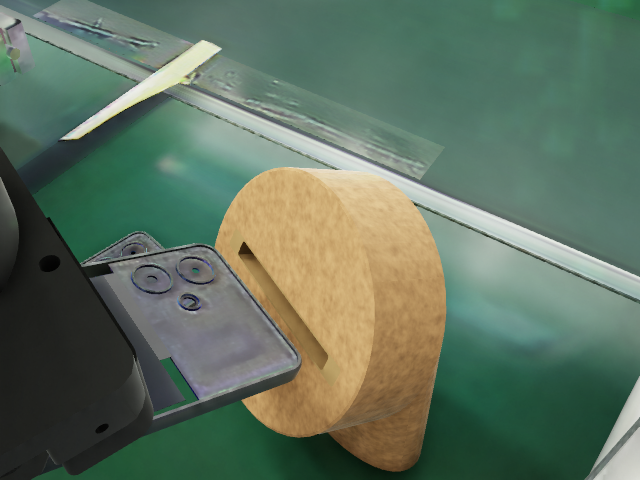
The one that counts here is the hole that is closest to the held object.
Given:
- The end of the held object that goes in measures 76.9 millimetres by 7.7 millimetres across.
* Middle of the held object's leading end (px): (255, 304)
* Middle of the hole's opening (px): (279, 301)
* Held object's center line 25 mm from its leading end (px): (205, 318)
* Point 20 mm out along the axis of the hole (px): (242, 304)
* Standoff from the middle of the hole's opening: 19.6 mm
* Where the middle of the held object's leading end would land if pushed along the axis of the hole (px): (292, 300)

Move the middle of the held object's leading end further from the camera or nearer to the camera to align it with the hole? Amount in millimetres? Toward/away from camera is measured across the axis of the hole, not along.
Further, 9.2 mm

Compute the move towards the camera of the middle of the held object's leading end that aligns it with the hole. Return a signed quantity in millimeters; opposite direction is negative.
-9.2

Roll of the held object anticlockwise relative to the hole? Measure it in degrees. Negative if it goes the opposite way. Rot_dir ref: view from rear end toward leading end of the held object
-3

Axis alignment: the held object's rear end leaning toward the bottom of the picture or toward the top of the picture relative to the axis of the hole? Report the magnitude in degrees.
Down, 9°

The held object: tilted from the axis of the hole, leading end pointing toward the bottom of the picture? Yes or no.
No
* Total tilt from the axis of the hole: 9°
